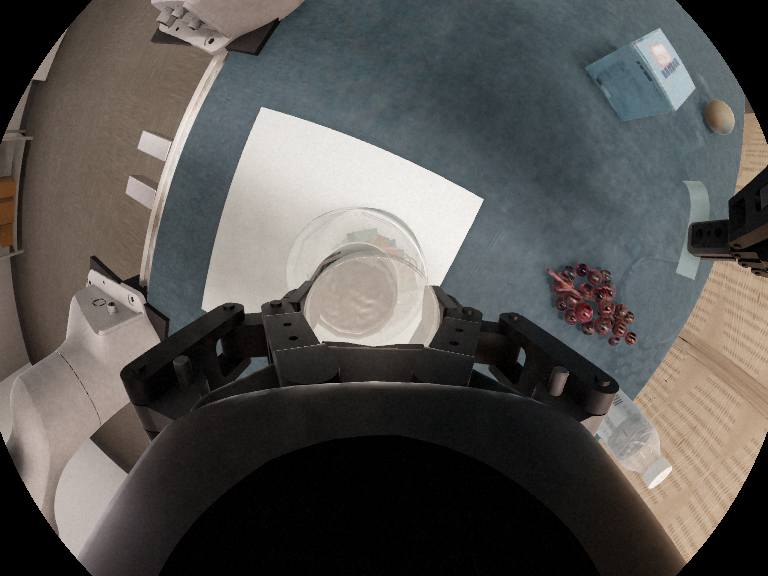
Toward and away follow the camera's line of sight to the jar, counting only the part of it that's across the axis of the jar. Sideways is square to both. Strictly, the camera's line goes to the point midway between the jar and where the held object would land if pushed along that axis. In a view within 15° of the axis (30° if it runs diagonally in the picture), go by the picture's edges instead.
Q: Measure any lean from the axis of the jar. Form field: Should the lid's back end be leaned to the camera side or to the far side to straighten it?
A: The back end should be leaned 2° to the far side.
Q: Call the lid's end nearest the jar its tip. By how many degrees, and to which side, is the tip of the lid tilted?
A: 5° to the left
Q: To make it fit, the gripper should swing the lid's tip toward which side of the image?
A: Right
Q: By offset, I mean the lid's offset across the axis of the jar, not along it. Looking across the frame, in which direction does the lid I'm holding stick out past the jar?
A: To the right.
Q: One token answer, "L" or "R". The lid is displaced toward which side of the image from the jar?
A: R
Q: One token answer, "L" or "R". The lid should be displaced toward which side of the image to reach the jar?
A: L
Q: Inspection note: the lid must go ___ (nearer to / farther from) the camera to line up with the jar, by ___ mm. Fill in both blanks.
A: Farther from, 9.4 mm
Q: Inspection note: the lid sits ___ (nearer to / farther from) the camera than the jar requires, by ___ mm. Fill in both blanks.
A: Nearer to, 9.4 mm
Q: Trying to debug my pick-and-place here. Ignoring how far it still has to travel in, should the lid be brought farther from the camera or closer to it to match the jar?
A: Farther
